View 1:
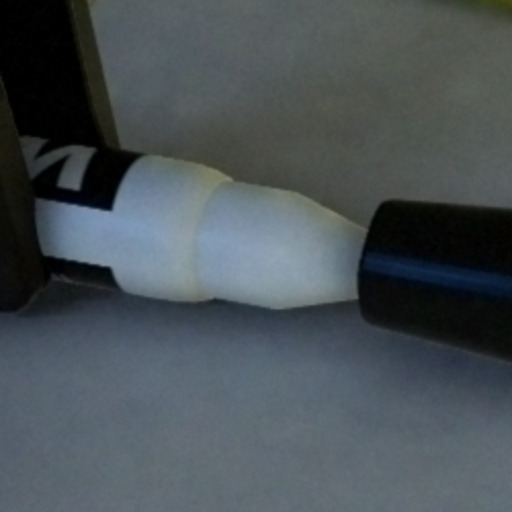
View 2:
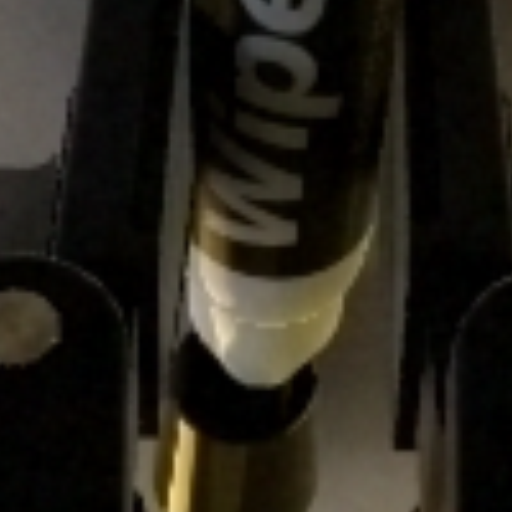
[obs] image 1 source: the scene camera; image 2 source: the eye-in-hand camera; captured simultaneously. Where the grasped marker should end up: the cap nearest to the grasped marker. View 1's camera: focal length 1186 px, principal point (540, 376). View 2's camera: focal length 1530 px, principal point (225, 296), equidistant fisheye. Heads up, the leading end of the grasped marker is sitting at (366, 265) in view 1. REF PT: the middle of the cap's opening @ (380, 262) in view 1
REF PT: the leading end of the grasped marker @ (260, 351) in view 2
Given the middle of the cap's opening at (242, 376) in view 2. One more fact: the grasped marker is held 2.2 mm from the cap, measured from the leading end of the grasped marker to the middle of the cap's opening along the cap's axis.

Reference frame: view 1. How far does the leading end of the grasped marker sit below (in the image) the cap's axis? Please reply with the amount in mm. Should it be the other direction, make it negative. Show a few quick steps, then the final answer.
Leading end at (366, 265), cap at (380, 262)
Gap along the axis ≈ 2.2 mm
Pushed straight in, it lands at (384, 268)
Its miss has a component of 5.1 px toward the bottom of the picture
Scale that way ≈ 8.38 px/mm
Offset = 5.1 / 8.38 = 0.6 mm
Answer: 0.6
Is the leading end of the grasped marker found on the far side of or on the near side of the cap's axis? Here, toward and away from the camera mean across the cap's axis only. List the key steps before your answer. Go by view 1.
View 1: leading end at (366, 265), cap at (380, 262)
View 2: leading end at (260, 351), cap at (242, 376)
Let g be the gap along the axis, d the offset away from view 1's camera, and s the offset downward in view 1
s ≈ 0.6 mm
In view 1 it looks 1.5 mm out along the axis: 0.97 g - 0.25 d = 1.5
In view 2 it looks 1.6 mm across the axis (right is positive): 0.82 d - 0.58 s = 1.6
Solving: g = 2.2 mm, d = 2.4 mm
Answer: far side
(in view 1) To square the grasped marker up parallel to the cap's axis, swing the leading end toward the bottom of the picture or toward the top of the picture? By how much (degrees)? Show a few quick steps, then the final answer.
Leading end at (366, 265)
30 mm back along its center line: (132, 222)
If it were straight, that would be at (133, 225)
The difference has a component of 3.1 px toward the top of the picture
At about 8.12 px/mm, that's 3.1 / 8.12 = 0.4 mm
Its tail end leans asin(0.4 / 30) = 1° that way, so its leading end points toward the bottom of the picture
Answer: up, 1°
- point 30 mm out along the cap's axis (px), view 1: (142, 222)
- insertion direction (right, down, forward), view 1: [0.98, 0.18, -0.11]
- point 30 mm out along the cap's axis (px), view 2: (256, 208)
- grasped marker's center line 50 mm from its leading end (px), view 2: (290, 26)
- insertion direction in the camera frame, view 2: [-0.03, 0.52, 0.86]
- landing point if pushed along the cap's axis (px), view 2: (259, 361)
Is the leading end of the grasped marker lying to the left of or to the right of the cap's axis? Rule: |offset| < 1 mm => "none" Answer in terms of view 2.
right
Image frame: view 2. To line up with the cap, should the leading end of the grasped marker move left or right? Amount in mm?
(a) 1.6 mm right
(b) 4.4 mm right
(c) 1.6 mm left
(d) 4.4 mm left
c
